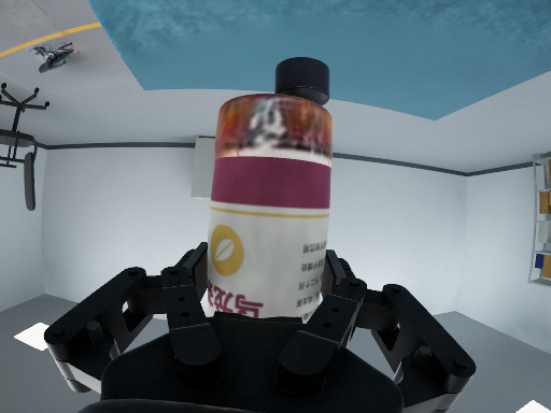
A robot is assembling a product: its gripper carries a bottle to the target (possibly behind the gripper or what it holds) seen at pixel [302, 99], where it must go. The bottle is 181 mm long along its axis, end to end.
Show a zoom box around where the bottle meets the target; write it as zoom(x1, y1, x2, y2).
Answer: zoom(150, 10, 430, 290)
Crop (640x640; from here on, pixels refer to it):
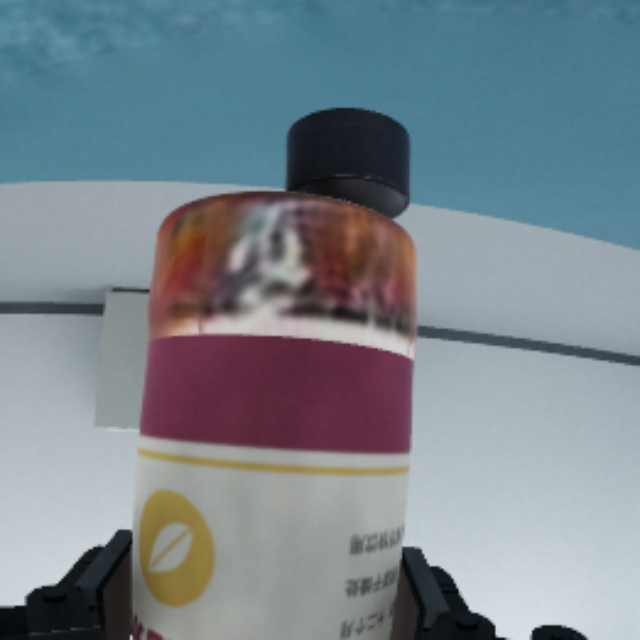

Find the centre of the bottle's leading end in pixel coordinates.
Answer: x=287, y=229

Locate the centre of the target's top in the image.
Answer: x=347, y=204

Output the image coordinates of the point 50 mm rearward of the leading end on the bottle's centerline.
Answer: x=272, y=432

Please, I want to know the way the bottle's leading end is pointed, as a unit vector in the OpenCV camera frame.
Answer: [0.07, -1.00, -0.05]

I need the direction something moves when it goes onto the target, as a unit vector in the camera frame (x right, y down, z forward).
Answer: [0.06, -1.00, 0.02]

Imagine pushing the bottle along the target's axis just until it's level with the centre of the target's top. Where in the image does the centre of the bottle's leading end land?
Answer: x=288, y=210

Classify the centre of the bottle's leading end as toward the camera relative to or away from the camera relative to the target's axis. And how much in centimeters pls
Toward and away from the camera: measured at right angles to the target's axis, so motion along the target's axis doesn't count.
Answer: away, 0.50 cm

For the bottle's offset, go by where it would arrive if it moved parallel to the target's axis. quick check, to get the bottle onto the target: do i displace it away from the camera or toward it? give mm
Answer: toward the camera, 5.0 mm

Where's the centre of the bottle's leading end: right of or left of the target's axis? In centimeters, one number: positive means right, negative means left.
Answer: -1.43

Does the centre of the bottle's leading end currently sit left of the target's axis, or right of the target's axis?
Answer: left

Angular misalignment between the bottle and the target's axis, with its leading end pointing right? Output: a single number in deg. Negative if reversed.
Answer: +1

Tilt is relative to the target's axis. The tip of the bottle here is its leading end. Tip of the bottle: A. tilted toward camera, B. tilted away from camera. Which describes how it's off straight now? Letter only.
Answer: A

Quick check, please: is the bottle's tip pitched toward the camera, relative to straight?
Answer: Yes
